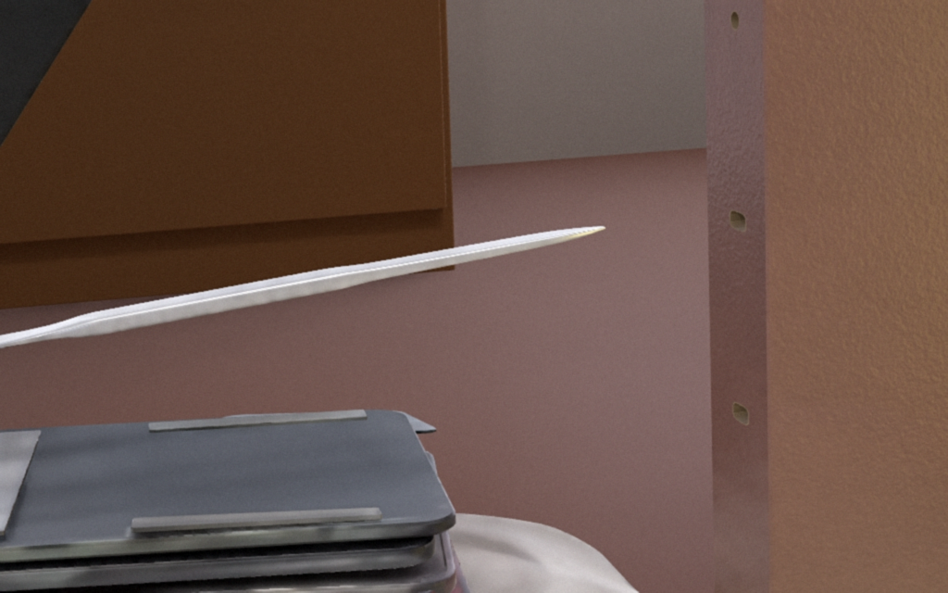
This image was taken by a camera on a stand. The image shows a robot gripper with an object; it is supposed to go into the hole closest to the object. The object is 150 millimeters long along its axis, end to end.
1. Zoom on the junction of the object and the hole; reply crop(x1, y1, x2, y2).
crop(440, 50, 750, 360)
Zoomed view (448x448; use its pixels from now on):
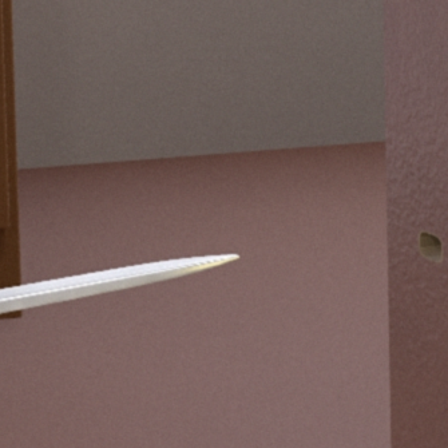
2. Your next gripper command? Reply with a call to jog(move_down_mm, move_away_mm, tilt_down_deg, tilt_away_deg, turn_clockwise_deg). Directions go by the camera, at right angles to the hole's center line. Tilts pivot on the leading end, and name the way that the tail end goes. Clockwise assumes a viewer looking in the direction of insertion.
jog(1.6, -2.3, -4, -2, 0)
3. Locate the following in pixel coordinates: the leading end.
(238, 256)
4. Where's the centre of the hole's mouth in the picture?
(430, 246)
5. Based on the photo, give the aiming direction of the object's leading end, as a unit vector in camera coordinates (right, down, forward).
[0.94, -0.18, 0.28]
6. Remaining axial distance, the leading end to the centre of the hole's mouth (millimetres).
26.2 mm
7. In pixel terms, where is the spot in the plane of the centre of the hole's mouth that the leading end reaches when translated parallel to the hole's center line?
(422, 235)
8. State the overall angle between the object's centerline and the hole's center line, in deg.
5°
